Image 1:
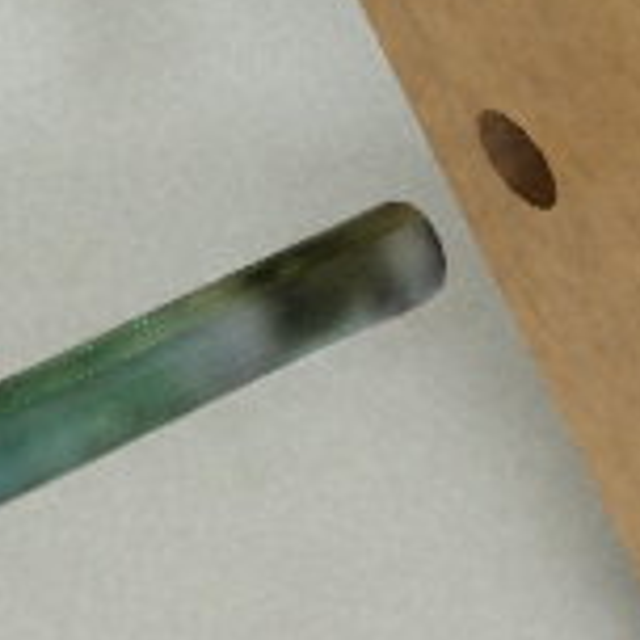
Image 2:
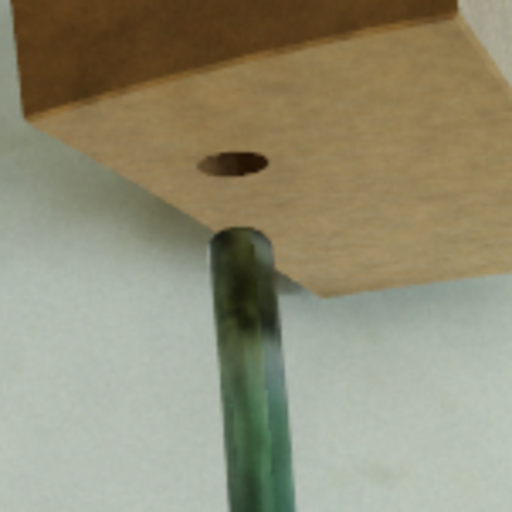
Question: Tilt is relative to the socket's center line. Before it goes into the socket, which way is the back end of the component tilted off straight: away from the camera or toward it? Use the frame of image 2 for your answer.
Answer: The back end is tilted 12° toward the camera.
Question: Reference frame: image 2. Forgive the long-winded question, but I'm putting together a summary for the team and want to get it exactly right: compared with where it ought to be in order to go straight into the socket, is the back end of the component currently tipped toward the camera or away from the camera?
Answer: Toward
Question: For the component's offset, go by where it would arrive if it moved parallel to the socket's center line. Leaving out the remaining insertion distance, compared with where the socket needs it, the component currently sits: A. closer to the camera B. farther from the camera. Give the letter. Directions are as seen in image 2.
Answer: B
